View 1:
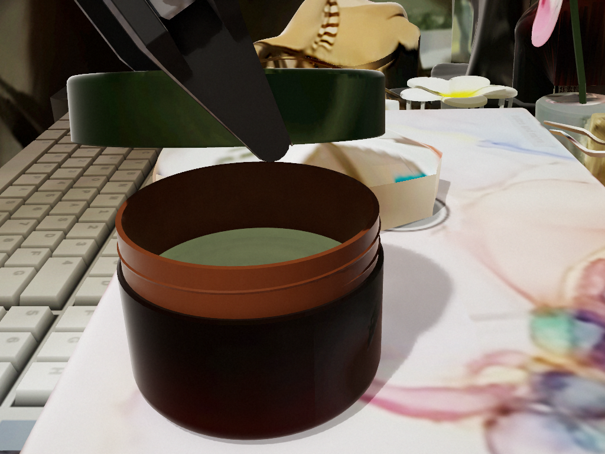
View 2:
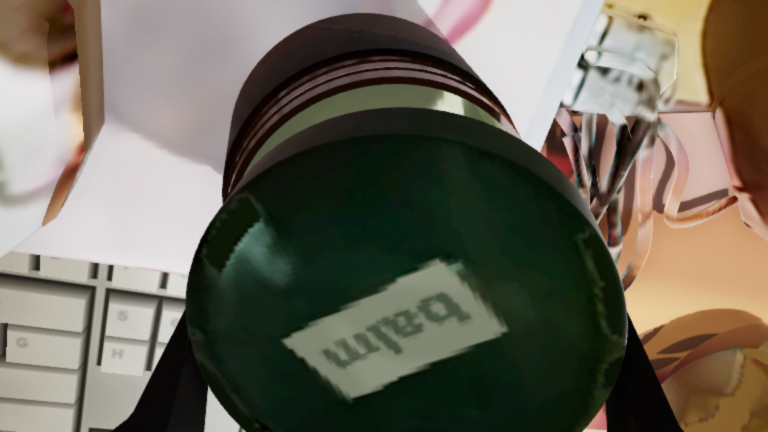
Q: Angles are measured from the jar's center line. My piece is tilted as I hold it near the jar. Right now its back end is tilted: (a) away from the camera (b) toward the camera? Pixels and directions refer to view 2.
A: b

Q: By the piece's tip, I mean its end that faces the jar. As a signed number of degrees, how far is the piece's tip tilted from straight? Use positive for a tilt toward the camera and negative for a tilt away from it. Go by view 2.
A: -8°

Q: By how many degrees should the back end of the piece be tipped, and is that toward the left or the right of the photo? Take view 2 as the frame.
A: 13°, toward the right.

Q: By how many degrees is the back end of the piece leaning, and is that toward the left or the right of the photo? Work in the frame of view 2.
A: 13°, toward the left.

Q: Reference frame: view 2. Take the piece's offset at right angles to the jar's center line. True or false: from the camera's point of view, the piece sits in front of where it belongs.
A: False
